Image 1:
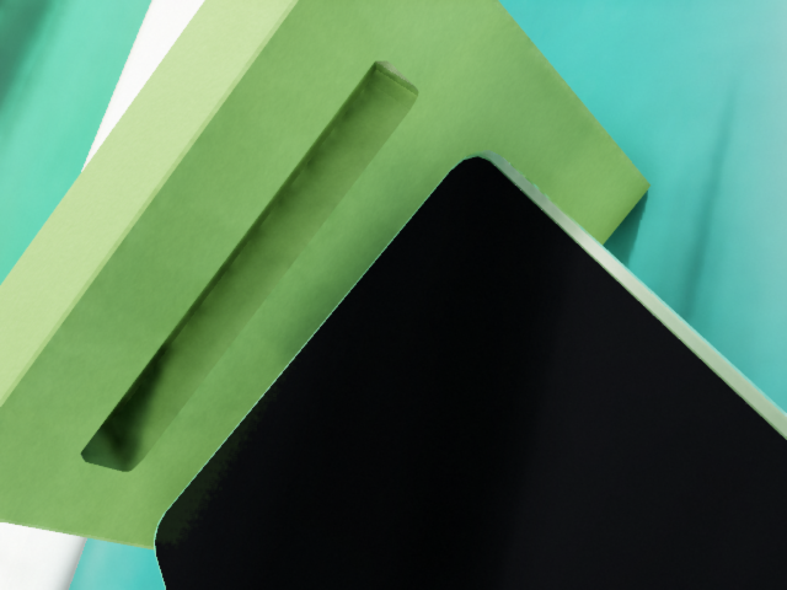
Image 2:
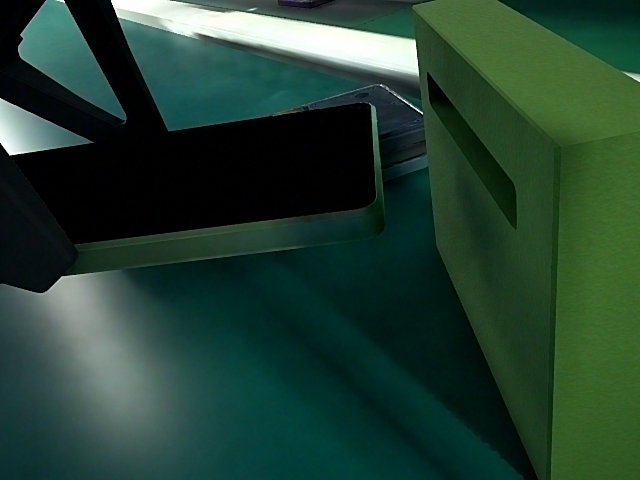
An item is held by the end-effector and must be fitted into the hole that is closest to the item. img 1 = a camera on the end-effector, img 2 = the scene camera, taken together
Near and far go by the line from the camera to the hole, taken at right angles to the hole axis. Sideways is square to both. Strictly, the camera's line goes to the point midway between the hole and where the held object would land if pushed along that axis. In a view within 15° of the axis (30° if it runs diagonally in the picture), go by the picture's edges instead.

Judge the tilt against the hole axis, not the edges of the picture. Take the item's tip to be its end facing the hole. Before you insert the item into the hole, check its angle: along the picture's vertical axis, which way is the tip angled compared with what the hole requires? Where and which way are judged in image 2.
Down

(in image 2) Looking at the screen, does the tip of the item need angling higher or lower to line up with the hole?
Higher

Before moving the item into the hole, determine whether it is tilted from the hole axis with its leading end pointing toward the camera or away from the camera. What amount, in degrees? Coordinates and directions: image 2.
Toward, 6°

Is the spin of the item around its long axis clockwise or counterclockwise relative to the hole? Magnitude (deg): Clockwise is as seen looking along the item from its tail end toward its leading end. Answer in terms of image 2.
Counterclockwise, 4°

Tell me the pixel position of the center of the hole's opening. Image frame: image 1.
[248, 277]

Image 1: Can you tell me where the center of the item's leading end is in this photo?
[312, 354]

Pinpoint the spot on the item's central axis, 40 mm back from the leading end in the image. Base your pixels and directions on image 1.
[439, 571]

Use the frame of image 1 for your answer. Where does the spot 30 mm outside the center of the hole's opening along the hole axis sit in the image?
[331, 380]

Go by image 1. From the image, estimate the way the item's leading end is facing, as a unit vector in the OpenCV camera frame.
[-0.44, -0.59, 0.68]

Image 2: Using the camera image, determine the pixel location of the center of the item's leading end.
[380, 154]

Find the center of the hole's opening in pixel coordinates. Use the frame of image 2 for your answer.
[462, 135]

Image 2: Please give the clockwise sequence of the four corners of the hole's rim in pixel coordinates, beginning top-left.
[426, 70], [516, 186], [516, 233], [429, 103]

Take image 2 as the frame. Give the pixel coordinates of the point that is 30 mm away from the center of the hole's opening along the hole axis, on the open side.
[353, 157]

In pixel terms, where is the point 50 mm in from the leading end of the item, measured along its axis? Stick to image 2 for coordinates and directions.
[205, 179]

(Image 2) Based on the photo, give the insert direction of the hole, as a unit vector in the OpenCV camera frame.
[0.98, -0.20, -0.04]

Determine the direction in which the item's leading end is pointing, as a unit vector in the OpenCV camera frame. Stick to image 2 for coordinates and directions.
[0.98, -0.12, -0.13]

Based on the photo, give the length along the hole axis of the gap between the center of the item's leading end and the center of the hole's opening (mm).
22.8 mm

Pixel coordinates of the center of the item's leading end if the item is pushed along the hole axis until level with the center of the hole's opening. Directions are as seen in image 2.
[462, 137]

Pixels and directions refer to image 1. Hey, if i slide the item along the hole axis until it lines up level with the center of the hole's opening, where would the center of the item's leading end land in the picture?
[251, 279]

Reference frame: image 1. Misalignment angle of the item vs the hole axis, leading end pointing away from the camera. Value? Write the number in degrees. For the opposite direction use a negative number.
-1

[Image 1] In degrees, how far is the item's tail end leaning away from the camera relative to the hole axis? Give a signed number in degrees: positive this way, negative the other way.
1
